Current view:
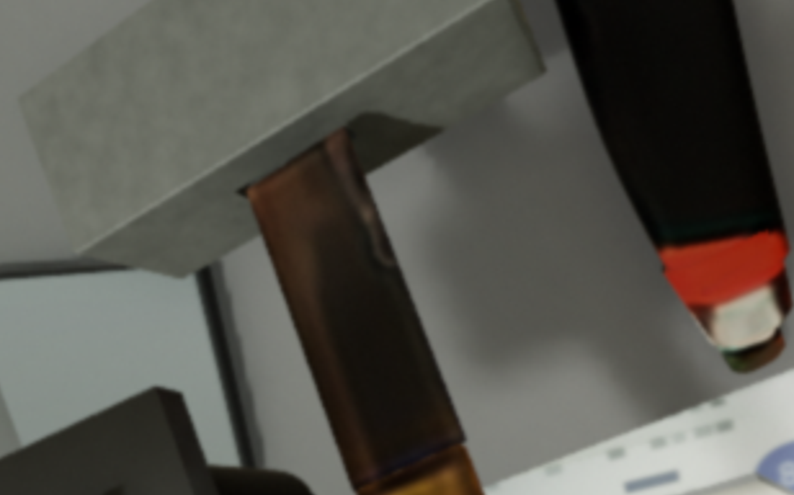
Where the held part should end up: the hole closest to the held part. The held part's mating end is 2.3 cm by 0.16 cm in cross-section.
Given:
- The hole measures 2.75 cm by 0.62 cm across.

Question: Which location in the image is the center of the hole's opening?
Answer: (295, 164)
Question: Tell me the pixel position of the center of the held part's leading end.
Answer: (294, 159)
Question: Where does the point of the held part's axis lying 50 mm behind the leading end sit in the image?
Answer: (384, 401)
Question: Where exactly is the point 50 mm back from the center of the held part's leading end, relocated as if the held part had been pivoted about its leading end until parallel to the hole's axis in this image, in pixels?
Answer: (389, 408)
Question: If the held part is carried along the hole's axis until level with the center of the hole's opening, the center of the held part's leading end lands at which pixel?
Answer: (284, 131)
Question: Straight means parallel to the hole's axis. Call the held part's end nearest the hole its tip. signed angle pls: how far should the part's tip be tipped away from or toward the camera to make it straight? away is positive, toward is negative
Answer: -7°
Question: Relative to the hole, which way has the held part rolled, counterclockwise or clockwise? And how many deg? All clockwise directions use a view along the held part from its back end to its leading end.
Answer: counterclockwise, 1°
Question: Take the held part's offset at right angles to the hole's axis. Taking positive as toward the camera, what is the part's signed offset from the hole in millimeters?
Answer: +13.1 mm
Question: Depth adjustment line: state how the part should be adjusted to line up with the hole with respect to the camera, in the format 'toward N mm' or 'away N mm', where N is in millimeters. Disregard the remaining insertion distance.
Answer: away 13.1 mm
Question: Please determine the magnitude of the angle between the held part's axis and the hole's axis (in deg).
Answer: 7°
